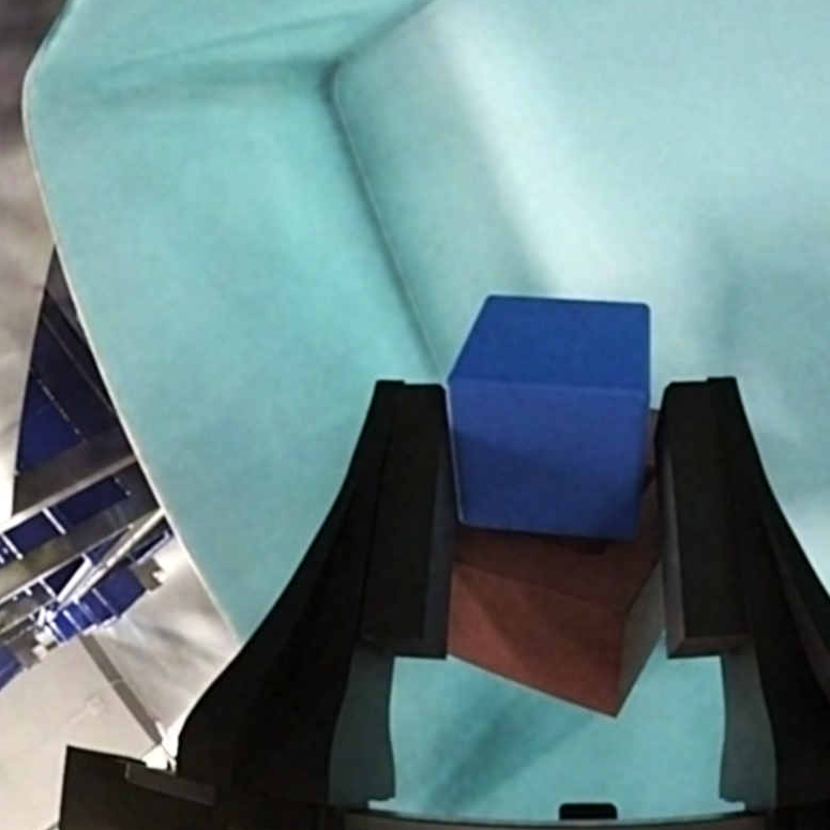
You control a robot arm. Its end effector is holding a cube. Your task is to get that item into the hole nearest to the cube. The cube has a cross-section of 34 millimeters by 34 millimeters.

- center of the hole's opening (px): [556, 488]
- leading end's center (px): [557, 479]
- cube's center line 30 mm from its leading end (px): [557, 354]
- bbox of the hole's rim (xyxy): [441, 434, 661, 558]
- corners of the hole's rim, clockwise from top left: [441, 507], [523, 434], [661, 467], [599, 558]
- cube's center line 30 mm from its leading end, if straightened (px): [558, 345]

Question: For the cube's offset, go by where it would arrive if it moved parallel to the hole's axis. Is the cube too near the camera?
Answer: Yes

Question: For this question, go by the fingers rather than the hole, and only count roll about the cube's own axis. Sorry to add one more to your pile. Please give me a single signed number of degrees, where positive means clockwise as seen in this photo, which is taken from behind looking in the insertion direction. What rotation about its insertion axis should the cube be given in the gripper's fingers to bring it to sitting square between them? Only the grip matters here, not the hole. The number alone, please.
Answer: -6

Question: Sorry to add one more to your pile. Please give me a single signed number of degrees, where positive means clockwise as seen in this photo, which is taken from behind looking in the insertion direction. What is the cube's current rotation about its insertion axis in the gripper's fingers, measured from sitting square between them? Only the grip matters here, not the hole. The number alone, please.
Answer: 6

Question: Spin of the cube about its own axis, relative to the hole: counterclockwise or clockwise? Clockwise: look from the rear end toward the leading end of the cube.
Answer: counterclockwise

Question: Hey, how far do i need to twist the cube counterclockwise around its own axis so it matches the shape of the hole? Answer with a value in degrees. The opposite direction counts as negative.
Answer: -19

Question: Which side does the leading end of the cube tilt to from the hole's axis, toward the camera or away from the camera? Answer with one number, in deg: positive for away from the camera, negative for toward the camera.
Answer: 8

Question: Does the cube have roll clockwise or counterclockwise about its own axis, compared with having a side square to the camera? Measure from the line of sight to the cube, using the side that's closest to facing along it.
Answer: clockwise
